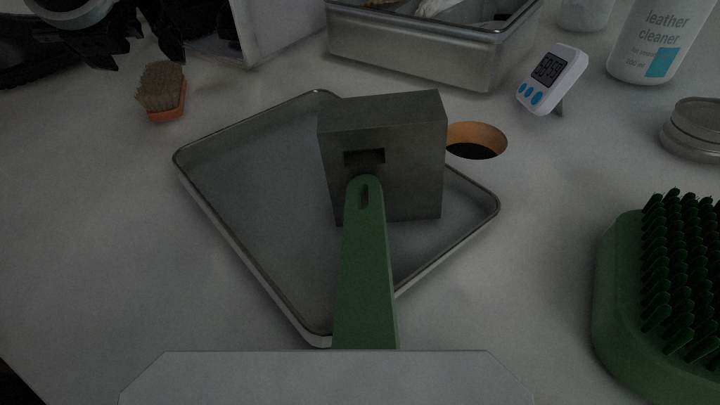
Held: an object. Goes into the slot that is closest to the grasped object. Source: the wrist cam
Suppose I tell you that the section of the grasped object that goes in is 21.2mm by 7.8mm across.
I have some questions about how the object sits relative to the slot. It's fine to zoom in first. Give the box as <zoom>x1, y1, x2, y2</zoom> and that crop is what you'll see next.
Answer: <zoom>280, 120, 430, 270</zoom>
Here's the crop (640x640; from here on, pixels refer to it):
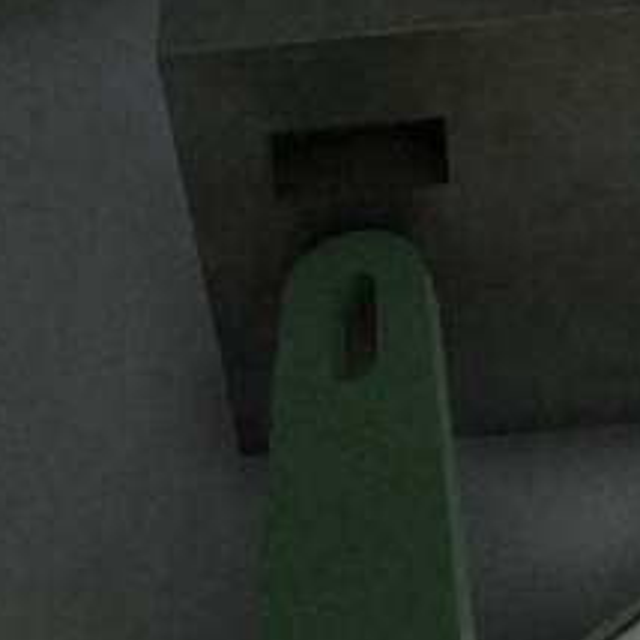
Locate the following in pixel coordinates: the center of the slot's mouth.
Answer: (357, 159)
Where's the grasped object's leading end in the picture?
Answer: (359, 249)
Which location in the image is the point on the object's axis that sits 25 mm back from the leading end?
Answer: (360, 381)
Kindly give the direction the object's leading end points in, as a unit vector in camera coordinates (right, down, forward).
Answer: [0.00, -0.76, 0.65]
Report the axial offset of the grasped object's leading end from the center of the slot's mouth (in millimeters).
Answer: 2
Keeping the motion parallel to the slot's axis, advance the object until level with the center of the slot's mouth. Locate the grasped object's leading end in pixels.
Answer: (359, 238)
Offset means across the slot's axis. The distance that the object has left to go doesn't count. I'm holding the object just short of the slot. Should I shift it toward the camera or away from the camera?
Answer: I should shift it toward the camera.
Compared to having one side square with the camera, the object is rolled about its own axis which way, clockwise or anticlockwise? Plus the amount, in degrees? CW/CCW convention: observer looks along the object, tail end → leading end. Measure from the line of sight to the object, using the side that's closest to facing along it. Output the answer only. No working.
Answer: 16° anticlockwise
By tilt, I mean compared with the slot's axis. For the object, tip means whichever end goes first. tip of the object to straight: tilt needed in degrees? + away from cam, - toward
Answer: +5°
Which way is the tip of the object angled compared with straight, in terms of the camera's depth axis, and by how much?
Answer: Toward the camera, 5°
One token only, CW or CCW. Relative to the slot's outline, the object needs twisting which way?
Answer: CW
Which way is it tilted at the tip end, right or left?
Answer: right
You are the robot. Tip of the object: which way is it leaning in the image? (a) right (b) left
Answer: a
